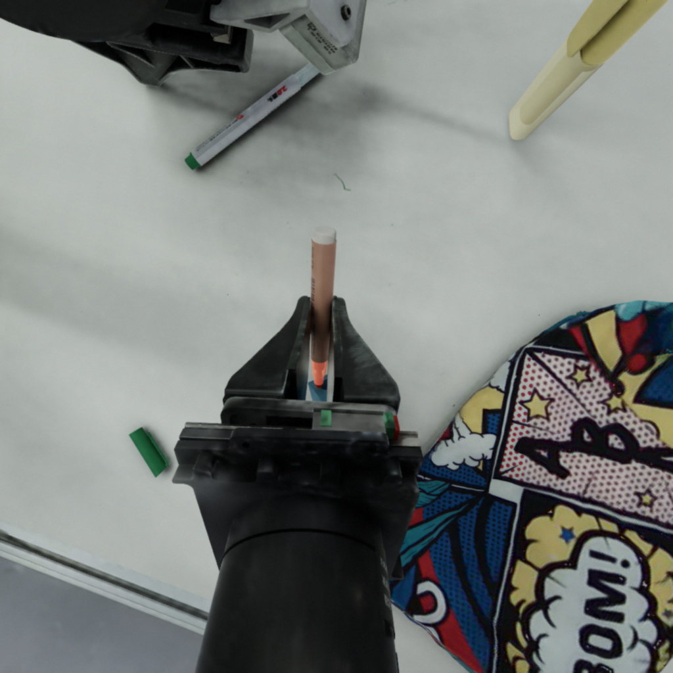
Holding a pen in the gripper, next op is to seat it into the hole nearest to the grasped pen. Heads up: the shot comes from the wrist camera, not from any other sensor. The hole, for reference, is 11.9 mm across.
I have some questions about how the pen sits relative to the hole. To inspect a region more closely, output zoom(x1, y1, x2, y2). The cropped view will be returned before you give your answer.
zoom(270, 330, 370, 430)
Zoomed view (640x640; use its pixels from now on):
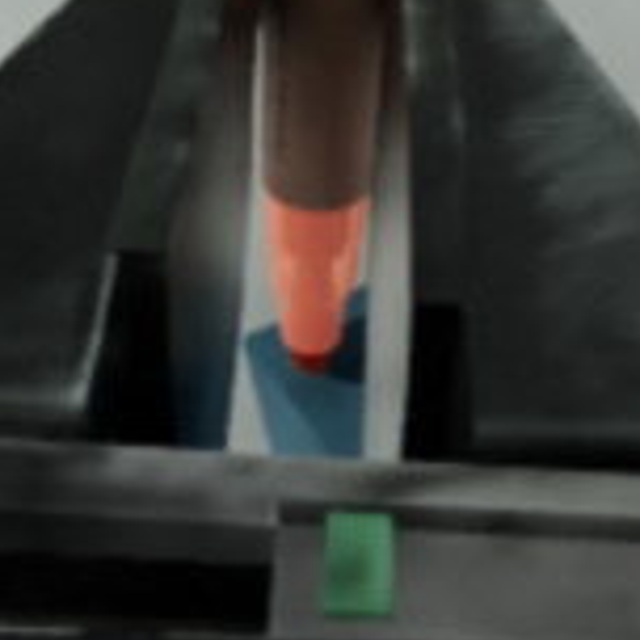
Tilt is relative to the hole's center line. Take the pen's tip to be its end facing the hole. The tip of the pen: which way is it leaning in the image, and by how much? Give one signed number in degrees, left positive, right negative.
11°
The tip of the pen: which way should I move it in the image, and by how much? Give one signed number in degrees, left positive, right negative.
-11°
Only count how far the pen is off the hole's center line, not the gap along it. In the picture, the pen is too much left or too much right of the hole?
Too much left
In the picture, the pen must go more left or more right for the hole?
More right
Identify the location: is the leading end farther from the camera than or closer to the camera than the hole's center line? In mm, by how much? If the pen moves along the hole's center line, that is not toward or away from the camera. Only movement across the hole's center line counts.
Closer, 3 mm
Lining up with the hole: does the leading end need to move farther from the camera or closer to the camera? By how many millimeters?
Farther, 3 mm
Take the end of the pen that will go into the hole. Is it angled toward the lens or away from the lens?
Away from the lens
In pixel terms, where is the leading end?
(311, 373)
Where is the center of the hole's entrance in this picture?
(373, 347)
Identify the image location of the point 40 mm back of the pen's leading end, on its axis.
(323, 63)
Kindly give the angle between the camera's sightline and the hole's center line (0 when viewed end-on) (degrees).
54 degrees
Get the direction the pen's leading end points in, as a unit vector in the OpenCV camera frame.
[-0.06, 0.80, 0.60]
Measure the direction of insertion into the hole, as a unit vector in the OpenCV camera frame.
[0.17, 0.87, 0.47]
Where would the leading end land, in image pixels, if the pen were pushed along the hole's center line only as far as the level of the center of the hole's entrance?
(312, 378)
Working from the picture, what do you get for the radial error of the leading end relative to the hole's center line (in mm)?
7 mm
